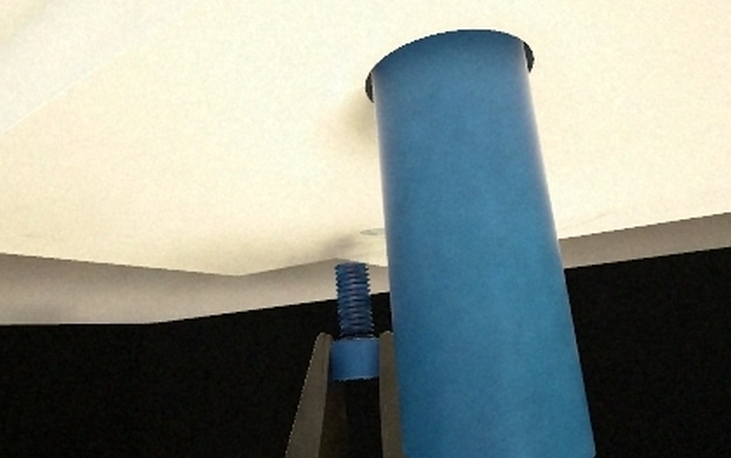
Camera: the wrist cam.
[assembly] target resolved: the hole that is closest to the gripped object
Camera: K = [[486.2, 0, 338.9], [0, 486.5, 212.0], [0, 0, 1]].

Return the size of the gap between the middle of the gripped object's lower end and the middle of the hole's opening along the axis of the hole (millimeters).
9 mm
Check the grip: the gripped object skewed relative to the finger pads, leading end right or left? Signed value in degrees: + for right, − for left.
-3
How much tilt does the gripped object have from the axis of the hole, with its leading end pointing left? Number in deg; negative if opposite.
1
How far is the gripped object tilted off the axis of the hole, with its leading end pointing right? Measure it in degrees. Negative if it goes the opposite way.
-1
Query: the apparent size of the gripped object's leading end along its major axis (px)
34 px
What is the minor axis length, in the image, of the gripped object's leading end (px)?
7 px
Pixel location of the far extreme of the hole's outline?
x=377, y=236
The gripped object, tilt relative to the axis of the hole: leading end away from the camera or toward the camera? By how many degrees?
Away, 4°
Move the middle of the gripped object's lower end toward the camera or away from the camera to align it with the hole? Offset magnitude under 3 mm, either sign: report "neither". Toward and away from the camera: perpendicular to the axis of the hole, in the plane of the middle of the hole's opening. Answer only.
Away
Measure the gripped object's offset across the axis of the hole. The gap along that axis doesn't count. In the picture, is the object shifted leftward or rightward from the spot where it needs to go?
It's shifted leftward.
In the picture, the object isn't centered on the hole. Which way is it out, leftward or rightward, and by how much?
Leftward, 7 mm
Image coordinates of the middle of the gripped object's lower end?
x=351, y=266
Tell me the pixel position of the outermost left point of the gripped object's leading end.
x=334, y=267
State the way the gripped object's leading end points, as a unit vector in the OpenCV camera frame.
[-0.07, -0.94, 0.32]
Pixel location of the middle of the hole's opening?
x=378, y=232
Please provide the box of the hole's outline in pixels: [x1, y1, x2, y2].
[359, 228, 396, 236]
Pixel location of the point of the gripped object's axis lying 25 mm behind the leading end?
x=360, y=377
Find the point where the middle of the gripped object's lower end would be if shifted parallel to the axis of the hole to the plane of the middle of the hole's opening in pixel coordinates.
x=349, y=230
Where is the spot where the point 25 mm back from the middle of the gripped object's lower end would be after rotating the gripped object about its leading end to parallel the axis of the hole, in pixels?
x=358, y=377
